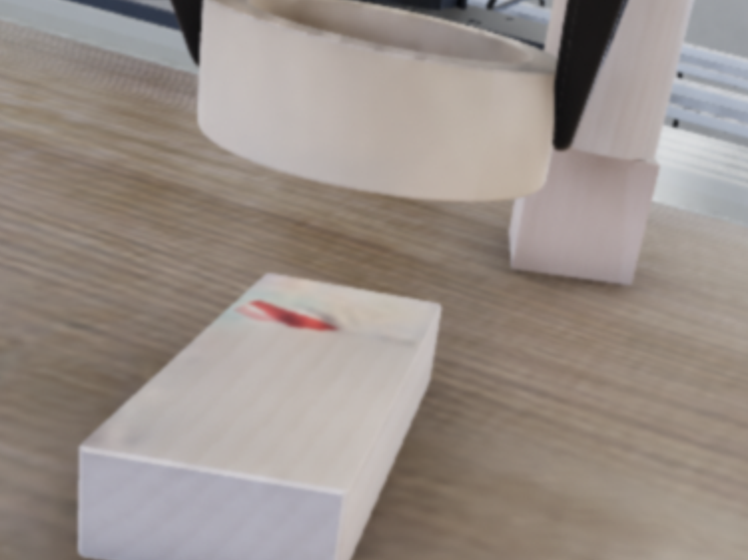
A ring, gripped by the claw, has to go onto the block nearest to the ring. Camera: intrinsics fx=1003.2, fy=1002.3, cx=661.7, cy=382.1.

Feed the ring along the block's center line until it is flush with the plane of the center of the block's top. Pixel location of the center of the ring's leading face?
(358, 368)
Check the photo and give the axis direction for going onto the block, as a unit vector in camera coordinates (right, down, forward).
[-0.21, 0.89, 0.40]
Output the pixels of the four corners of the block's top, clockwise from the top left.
(73, 445), (263, 268), (444, 303), (349, 491)
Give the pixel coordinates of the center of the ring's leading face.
(380, 150)
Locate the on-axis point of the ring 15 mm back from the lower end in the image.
(395, 27)
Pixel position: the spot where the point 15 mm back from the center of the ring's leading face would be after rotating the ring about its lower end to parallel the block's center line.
(393, 27)
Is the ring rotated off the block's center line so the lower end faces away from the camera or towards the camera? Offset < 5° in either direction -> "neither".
neither
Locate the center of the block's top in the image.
(298, 358)
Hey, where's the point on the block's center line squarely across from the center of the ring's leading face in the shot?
(315, 137)
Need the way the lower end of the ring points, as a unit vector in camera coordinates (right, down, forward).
[-0.23, 0.89, 0.39]
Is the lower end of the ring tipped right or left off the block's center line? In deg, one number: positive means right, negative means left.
-1
